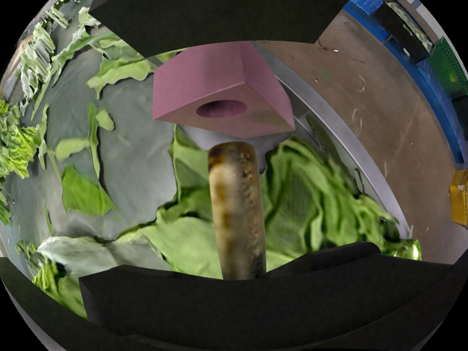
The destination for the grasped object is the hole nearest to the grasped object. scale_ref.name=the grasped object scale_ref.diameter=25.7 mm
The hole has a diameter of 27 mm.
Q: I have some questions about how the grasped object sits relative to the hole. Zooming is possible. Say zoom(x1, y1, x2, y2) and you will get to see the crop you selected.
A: zoom(160, 71, 440, 351)
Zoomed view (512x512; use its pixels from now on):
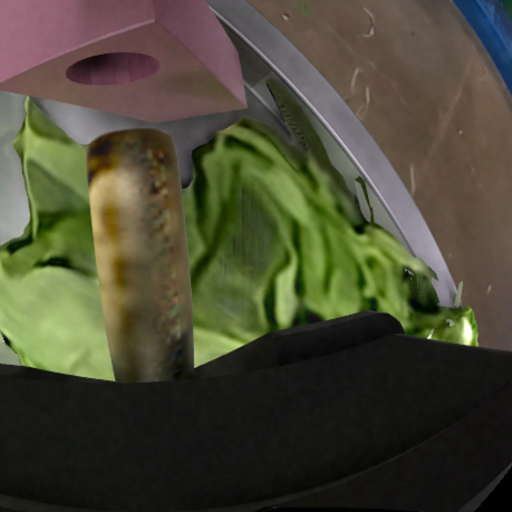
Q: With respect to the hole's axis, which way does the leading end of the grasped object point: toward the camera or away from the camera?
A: Away
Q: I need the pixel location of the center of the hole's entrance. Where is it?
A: (112, 70)
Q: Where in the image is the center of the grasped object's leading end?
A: (129, 137)
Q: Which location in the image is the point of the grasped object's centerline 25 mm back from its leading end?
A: (138, 225)
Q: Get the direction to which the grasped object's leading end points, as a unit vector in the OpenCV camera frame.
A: [-0.11, -0.99, 0.04]
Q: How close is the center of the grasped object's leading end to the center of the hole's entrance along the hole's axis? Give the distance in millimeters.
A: 19.4 mm
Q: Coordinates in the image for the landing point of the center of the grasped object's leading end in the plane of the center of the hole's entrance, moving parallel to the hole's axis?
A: (122, 72)
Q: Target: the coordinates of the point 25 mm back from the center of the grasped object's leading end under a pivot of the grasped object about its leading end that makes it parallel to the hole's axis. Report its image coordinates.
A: (138, 224)
